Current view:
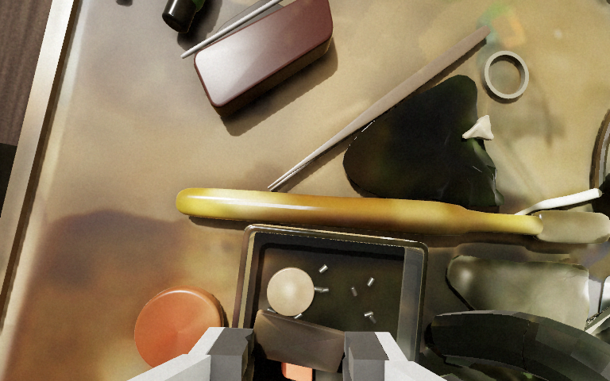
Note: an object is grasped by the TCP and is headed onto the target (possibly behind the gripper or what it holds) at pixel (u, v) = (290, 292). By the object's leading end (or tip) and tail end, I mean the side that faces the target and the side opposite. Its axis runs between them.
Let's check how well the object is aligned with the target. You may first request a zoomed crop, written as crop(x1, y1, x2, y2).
crop(220, 211, 390, 381)
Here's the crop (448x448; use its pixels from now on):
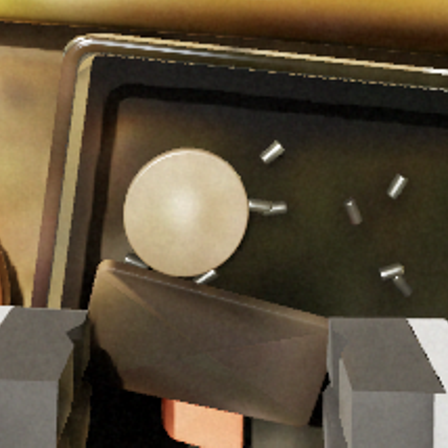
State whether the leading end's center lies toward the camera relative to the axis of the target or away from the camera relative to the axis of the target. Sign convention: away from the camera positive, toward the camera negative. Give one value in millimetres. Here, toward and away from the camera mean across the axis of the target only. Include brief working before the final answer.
Leading end at (207, 338), target at (186, 214)
Gap along the axis ≈ 20.6 mm
Pushed straight on, it lands at (197, 263)
Its miss has a component of 50.3 px away from the camera
Scale that way ≈ 6.36 px/mm
Offset = 50.3 / 6.36 = 7.9 mm
Answer: +7.9
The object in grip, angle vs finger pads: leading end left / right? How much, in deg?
Can't tell exactly from this view: probably between 8 deg left and 24 deg right. I'd look again from closer, or from another side.
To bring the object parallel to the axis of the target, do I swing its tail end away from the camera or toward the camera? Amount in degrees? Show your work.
Leading end at (207, 338)
10 mm back along its center line: (205, 408)
If it were straight, that would be at (214, 390)
The difference has a component of 17.1 px away from the camera
At about 9.18 px/mm, that's 17.1 / 9.18 = 1.9 mm
Its tail end leans asin(1.9 / 10) = 11° that way, so its leading end points toward the camera
Answer: toward, 11 deg
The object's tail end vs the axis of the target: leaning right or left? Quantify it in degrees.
left, 8 deg
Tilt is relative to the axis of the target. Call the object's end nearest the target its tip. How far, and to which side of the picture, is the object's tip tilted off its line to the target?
8° to the right
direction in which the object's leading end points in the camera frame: [0.01, -0.16, 0.99]
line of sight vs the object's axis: 41 deg
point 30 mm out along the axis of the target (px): (198, 317)
